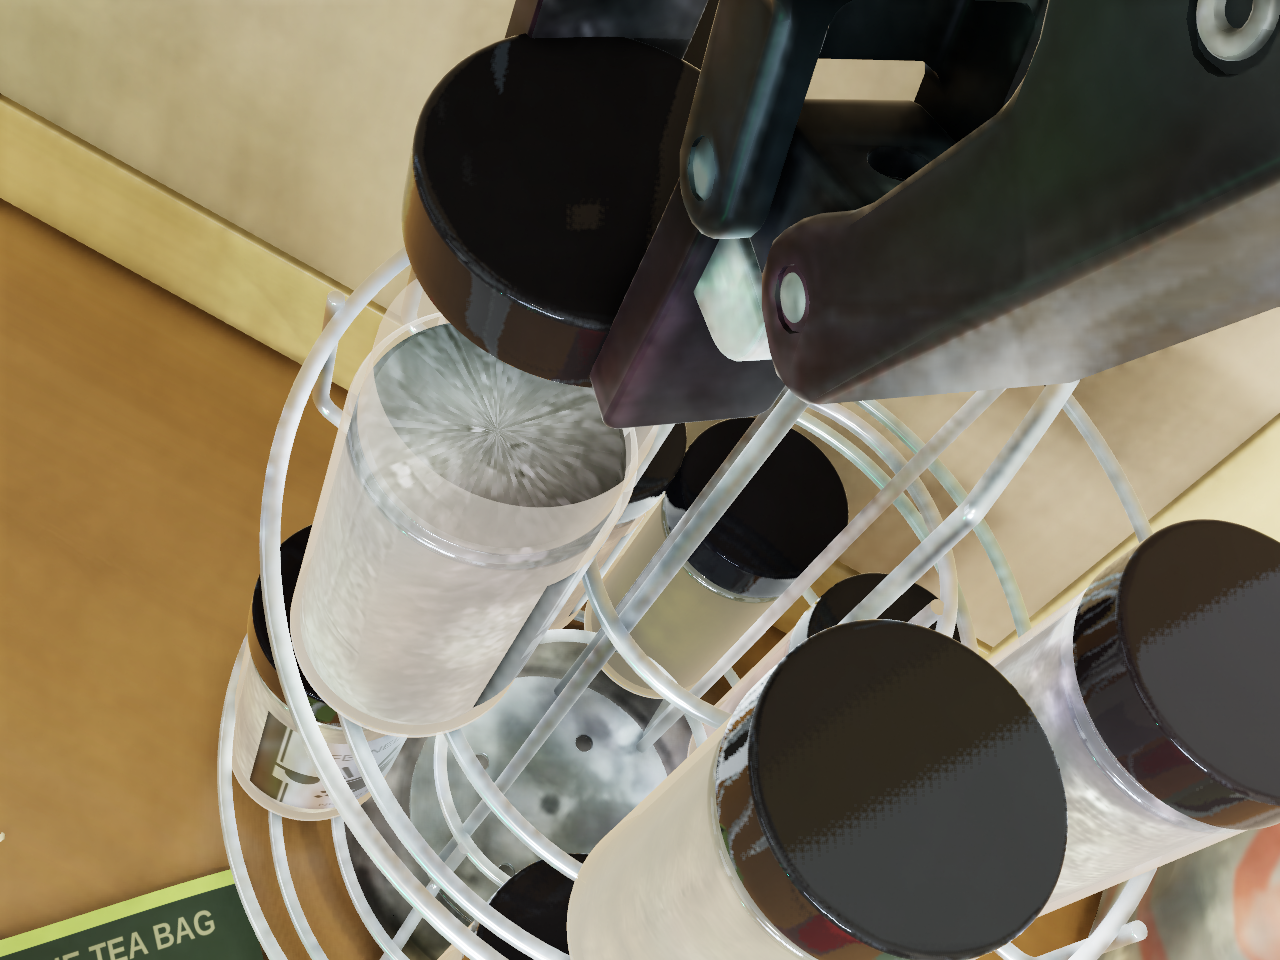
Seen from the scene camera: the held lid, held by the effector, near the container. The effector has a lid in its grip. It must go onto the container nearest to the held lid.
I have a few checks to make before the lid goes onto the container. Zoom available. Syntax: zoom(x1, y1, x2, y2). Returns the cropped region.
zoom(180, 0, 890, 710)
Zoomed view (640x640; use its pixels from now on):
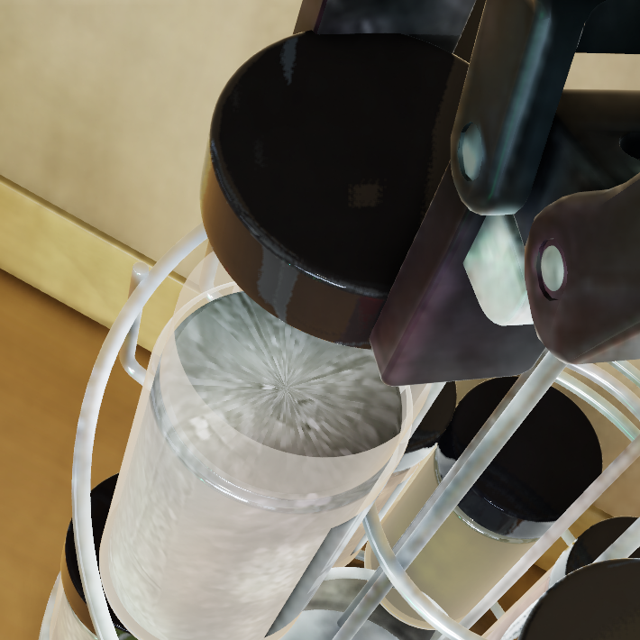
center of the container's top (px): [286, 386]
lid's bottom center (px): [364, 211]
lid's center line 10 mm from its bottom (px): [380, 164]
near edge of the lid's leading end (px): [308, 336]
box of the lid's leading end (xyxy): [200, 86, 521, 351]
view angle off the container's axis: 33 degrees
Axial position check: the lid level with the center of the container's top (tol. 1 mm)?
no
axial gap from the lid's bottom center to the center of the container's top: 39 mm
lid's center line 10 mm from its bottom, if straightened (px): [385, 165]
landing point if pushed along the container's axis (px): [298, 359]
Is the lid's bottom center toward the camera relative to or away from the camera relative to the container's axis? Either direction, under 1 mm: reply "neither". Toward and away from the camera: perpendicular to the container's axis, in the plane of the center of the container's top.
away
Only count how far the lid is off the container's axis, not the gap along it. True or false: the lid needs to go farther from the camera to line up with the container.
False
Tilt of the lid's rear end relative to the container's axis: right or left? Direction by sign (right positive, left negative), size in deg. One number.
-4
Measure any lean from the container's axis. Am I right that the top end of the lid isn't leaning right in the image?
Yes
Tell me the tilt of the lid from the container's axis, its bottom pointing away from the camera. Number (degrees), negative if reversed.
2
